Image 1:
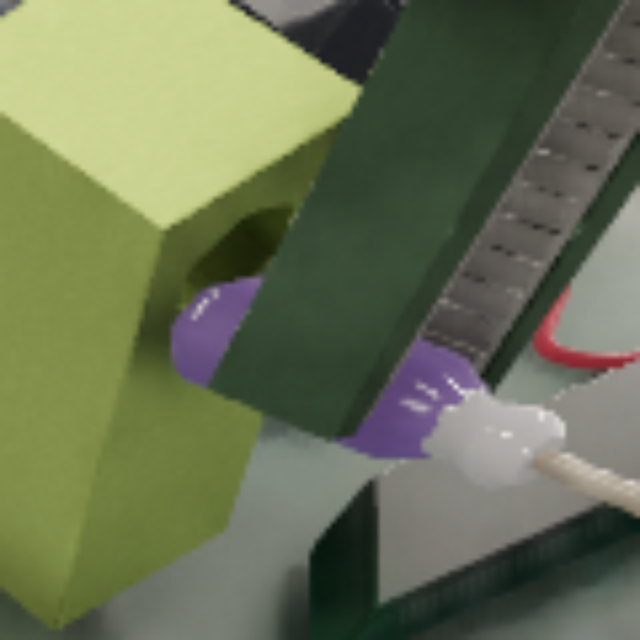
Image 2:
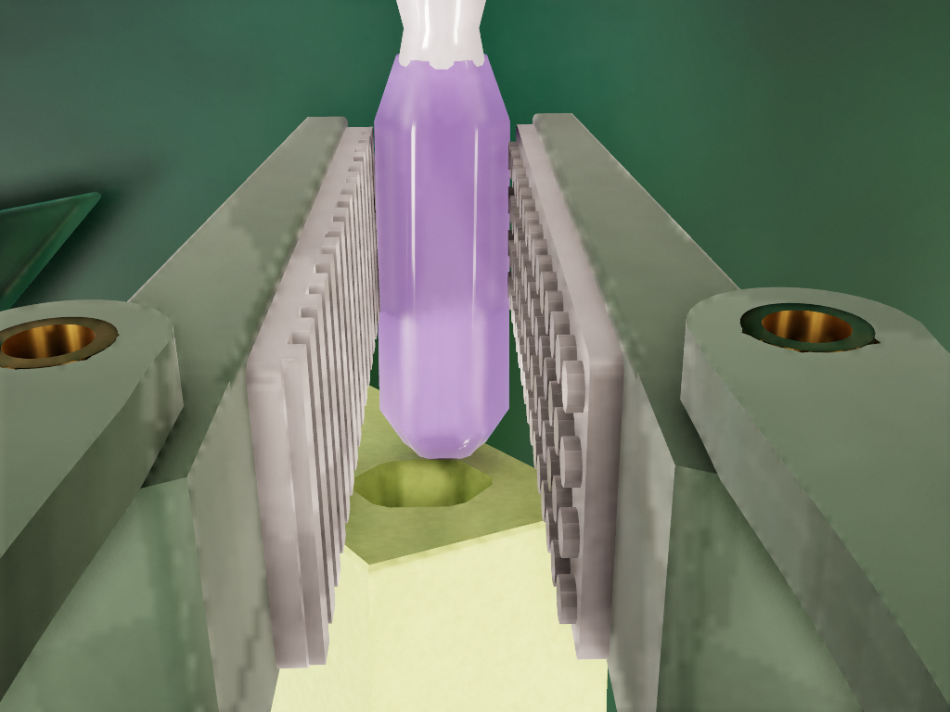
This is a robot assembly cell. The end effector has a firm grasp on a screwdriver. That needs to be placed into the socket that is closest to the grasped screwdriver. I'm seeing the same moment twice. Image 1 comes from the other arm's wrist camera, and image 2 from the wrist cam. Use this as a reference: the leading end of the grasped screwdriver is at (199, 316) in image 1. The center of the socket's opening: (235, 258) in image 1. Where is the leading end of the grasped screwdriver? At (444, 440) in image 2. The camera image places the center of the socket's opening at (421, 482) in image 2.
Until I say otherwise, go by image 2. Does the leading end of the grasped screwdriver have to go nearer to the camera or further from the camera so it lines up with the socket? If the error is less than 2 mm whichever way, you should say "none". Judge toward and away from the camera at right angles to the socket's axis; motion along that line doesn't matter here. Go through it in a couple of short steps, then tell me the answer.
Image 2: leading end at (444, 440), socket at (421, 482)
Image 1: leading end at (199, 316), socket at (235, 258)
Let g be the gap along the axis, d the offset away from image 2's camera, and s the offset to the right in image 2
s ≈ 3.1 mm
In image 2 it looks 5.3 mm out along the axis: 0.94 g + 0.35 d = 5.3
In image 1 it looks 8.0 mm across the axis (down is positive): 0.89 d + 0.45 s = 8.0
Solving: g = 2.9 mm, d = 7.4 mm
So: nearer
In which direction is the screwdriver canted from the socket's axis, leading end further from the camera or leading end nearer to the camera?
further
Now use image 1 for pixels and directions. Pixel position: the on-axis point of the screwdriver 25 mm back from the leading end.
(329, 371)
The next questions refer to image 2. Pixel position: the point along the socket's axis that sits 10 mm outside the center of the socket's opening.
(419, 403)
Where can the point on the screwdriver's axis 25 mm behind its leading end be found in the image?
(443, 254)
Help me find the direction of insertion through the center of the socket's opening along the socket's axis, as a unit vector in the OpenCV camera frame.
[0.01, 0.97, 0.24]
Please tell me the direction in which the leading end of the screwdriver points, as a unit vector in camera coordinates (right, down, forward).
[0.00, 0.92, 0.40]
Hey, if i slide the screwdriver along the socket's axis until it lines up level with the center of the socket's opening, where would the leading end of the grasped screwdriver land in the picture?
(445, 461)
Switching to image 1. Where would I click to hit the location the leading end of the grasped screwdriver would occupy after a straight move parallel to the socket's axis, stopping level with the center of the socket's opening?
(187, 307)
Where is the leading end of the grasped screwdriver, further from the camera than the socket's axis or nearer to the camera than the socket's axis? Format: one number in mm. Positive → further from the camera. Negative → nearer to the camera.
0.7
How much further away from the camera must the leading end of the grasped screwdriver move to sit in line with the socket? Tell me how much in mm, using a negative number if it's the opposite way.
-0.7
